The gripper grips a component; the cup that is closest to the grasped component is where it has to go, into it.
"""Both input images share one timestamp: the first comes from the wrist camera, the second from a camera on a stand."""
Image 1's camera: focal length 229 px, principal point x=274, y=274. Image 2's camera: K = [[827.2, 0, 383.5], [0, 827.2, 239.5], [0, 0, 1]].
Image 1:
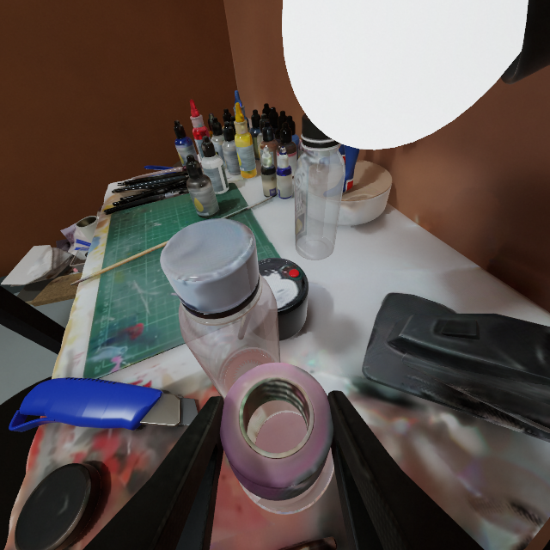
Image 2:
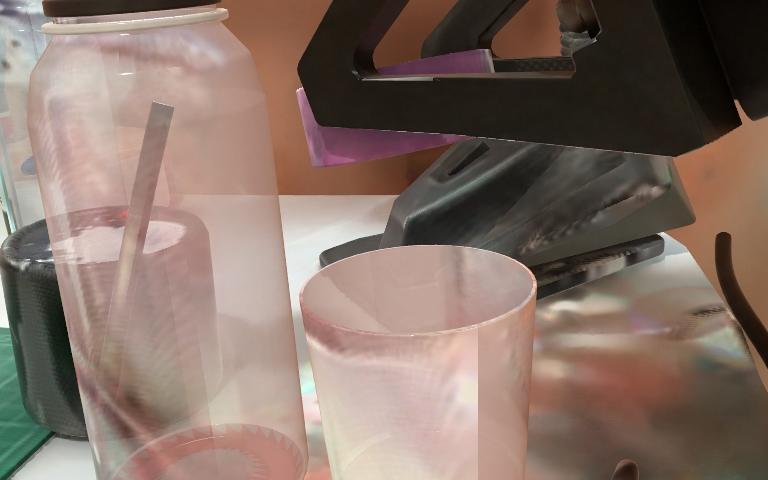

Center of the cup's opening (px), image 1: x=283, y=439
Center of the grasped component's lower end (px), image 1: x=277, y=431
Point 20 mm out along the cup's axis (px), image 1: x=281, y=433
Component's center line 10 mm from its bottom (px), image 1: x=276, y=420
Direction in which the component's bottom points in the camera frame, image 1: [0.02, 0.81, 0.59]
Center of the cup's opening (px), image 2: x=417, y=284
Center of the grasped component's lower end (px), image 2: x=408, y=147
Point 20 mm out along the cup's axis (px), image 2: x=412, y=201
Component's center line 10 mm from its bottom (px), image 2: x=399, y=102
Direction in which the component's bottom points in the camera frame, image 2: [0.20, 0.97, 0.15]
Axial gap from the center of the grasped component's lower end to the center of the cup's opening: 32.6 mm
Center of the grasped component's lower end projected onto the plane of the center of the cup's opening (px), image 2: x=416, y=285
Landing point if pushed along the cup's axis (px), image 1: x=281, y=440
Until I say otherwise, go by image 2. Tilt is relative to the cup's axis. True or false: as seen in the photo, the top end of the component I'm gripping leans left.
True
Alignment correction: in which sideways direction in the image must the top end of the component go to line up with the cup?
Right
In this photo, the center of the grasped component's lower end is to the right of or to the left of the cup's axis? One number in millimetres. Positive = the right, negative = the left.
-0.1
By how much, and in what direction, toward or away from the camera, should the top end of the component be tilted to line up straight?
9.9° toward the camera
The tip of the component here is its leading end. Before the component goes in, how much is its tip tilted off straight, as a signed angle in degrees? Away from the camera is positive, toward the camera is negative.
-9.9°
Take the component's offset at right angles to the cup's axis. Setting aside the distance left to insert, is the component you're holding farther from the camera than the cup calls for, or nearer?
Nearer
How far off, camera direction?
1.1 mm too close to the camera.
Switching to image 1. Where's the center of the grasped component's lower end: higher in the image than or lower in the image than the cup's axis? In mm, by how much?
0.5 mm lower
